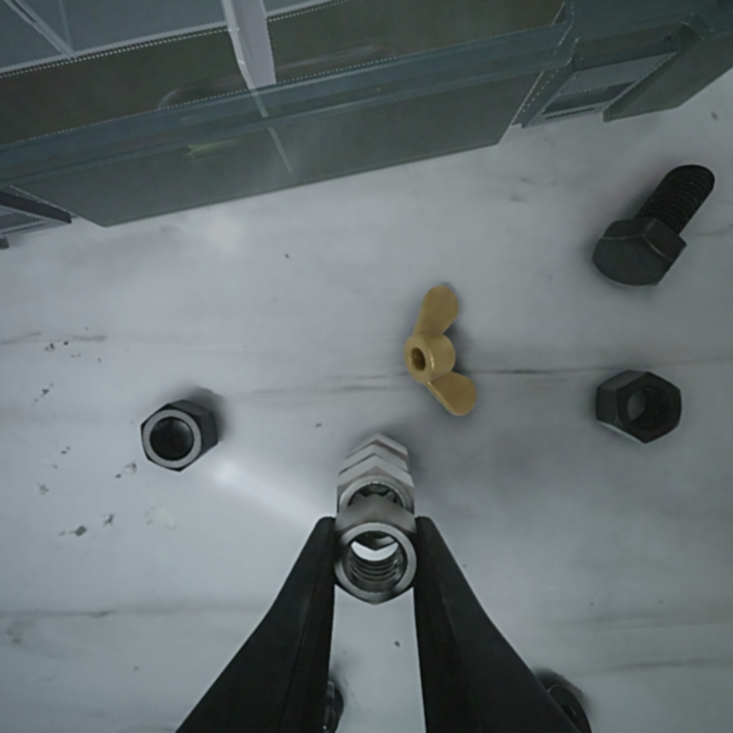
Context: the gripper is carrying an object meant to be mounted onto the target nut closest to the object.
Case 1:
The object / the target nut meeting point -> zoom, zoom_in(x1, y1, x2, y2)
zoom_in(260, 430, 480, 650)
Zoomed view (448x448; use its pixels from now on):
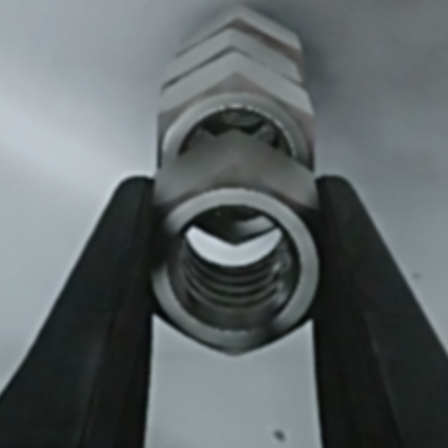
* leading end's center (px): (234, 213)
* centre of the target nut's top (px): (234, 164)
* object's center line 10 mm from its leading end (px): (234, 258)
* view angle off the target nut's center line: 26.8°
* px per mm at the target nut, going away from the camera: 6.6
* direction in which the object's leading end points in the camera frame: [0.03, -0.10, 1.00]
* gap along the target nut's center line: 0.11 cm
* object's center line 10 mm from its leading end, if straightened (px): (234, 255)
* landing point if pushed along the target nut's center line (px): (234, 208)
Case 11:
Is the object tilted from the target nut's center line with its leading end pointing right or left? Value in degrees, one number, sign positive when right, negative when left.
+0.4
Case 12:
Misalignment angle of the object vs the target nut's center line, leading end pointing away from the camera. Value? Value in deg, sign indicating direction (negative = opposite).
-1.9
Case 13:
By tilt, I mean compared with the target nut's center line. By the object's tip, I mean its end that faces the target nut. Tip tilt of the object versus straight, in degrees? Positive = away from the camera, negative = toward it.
-1.9°
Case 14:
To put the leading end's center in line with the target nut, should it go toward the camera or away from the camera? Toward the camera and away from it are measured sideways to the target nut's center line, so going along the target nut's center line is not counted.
toward
